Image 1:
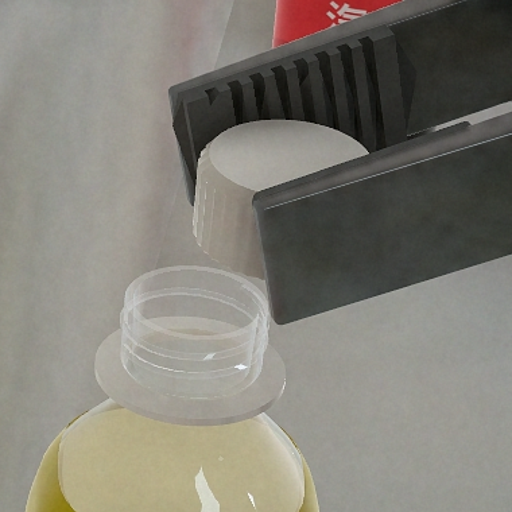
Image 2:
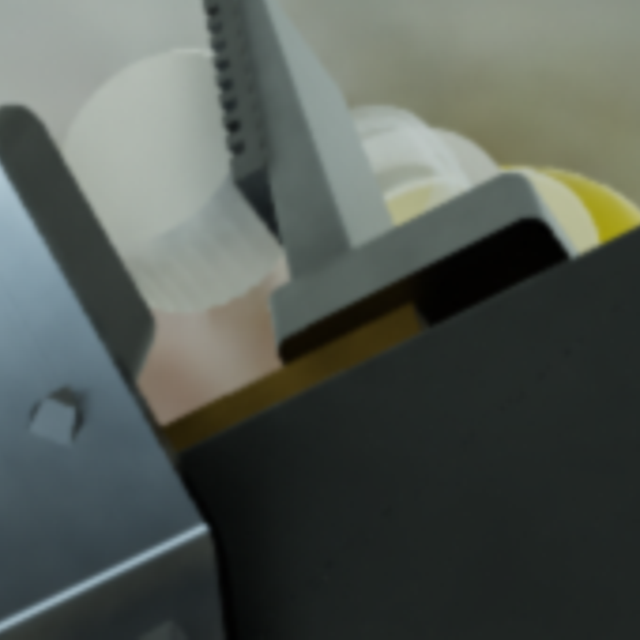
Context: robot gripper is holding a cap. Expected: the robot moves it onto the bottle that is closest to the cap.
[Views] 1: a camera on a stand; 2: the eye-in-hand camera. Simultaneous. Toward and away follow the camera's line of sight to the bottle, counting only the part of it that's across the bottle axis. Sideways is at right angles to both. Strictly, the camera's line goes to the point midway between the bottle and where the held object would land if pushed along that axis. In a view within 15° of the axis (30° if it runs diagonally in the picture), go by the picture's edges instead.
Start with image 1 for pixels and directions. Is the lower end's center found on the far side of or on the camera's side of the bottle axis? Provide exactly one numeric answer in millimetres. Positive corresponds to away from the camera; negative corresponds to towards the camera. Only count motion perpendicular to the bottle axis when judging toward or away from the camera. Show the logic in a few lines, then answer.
Image 1: lower end at [282, 237], bottle at [196, 302]
Image 2: lower end at [207, 205], bottle at [358, 184]
Let g be the gap along the axis, d the offset away from image 1's camera, and s the offset to the right in image 1
s ≈ 13.6 mm
In image 1 it looks 12.0 mm out along the axis: 0.86 g + 0.51 d - 0.01 s = 12.0
In image 2 it looks 10.0 mm out along the axis: 0.63 g - 0.5 d - 0.59 s = 10.0
Solving: g = 20.3 mm, d = -10.5 mm
Answer: -10.5
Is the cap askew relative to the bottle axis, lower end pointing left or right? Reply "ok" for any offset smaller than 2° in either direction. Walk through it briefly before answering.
Lower end at [282, 237]
10 mm back along its center line: [287, 185]
If it were straight, that would be at [288, 185]
The difference has a component of 0.5 px left
At about 6.03 px/mm, that's 0.5 / 6.03 = 0.1 mm
Its back end leans asin(0.1 / 10) = 1° that way, so its lower end points right
Answer: ok
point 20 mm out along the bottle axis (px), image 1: [205, 202]
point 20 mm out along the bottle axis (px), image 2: [293, 107]
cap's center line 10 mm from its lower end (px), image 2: [169, 165]
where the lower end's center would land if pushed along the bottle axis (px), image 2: [278, 280]
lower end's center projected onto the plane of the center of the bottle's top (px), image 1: [271, 340]
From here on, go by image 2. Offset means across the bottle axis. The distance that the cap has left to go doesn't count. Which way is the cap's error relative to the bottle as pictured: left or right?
Left
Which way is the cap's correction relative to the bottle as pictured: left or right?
Right
